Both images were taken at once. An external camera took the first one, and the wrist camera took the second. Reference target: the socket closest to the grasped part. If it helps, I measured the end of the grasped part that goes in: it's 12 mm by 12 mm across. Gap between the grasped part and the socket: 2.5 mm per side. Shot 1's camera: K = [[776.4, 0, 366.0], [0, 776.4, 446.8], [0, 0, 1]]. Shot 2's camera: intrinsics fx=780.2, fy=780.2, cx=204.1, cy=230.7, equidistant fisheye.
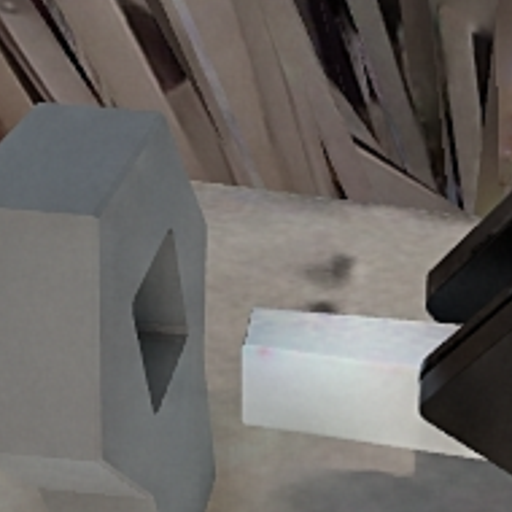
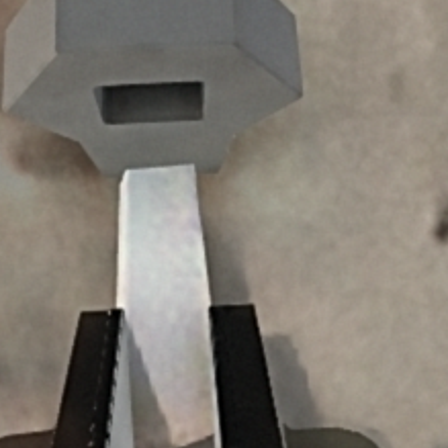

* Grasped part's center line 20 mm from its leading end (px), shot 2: (162, 297)
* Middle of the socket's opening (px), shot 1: (163, 321)
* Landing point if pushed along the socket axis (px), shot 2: (154, 116)
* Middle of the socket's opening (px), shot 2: (152, 104)
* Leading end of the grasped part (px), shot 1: (243, 364)
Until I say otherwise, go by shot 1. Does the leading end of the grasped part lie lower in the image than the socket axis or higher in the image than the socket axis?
Lower
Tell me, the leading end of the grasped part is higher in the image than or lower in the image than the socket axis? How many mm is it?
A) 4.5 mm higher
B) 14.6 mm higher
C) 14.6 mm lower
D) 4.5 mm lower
D
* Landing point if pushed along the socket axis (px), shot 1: (169, 358)
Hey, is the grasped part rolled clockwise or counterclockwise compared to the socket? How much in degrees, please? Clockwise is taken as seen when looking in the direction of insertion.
10° clockwise
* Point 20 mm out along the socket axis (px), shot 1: (325, 335)
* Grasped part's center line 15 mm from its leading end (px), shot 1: (360, 377)
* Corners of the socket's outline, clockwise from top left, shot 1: (171, 223), (188, 335), (154, 419), (130, 303)
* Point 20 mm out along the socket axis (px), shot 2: (156, 229)
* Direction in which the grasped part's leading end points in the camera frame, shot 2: [-0.06, -0.98, 0.17]
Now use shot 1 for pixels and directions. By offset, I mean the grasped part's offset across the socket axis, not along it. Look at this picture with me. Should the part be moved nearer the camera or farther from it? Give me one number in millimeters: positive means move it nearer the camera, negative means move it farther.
+3.7 mm
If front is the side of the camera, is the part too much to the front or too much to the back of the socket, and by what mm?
Too much to the back, 3.7 mm.
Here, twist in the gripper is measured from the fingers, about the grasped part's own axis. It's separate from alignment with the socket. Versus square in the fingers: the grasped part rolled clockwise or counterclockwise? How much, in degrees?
11° clockwise
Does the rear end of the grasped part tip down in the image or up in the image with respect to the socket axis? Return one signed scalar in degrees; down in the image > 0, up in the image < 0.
1
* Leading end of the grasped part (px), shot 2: (156, 172)
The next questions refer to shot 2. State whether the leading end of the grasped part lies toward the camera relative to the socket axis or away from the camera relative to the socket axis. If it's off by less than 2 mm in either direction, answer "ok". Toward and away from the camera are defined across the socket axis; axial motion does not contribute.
Away
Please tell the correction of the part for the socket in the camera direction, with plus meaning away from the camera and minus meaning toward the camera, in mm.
-5.8 mm
